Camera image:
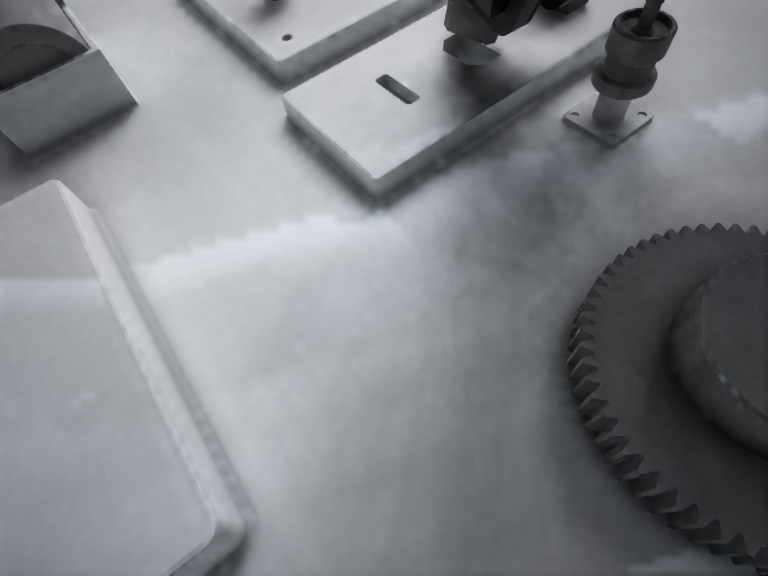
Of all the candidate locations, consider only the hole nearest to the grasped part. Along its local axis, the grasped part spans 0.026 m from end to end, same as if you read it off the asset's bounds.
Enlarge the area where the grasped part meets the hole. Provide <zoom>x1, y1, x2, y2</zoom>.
<zoom>430, 0, 540, 110</zoom>
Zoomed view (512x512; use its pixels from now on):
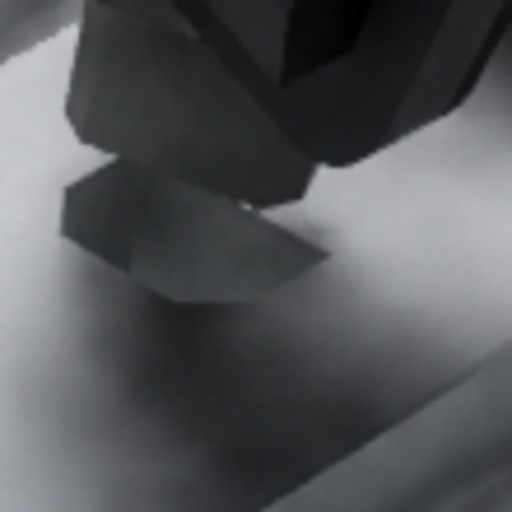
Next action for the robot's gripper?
Swing the grasped part's upper end 11 degrees to the left and 7 degrees away from the viewer, pivoting on its bottom. Shift the grasped part 0.9 mm to the left and 2.0 mm toward the viewer. Then guide it straight in.
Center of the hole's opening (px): [173, 231]
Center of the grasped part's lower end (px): [192, 137]
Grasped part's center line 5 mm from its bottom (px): [212, 62]
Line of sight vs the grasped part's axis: 55 degrees
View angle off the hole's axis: 59 degrees
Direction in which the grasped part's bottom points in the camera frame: [-0.06, 0.38, 0.92]
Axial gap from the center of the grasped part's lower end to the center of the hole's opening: 4.9 mm
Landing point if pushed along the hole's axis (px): [187, 213]
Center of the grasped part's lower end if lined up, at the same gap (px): [177, 155]
